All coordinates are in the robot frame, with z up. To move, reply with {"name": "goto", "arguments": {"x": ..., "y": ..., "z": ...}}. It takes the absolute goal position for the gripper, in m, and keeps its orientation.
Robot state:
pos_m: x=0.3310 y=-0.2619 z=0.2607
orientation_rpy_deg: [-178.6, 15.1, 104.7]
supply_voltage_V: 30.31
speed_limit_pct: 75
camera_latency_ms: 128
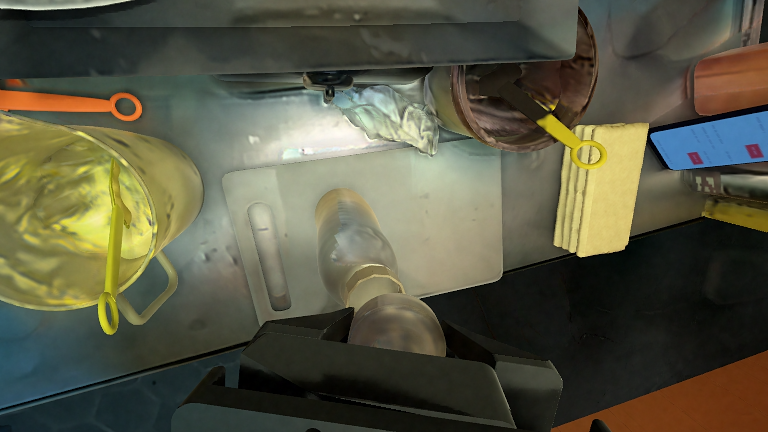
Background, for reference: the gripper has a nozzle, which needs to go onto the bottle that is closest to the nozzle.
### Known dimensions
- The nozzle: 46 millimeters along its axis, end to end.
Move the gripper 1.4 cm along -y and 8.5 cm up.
{"name": "goto", "arguments": {"x": 0.3310, "y": -0.2759, "z": 0.3457}}
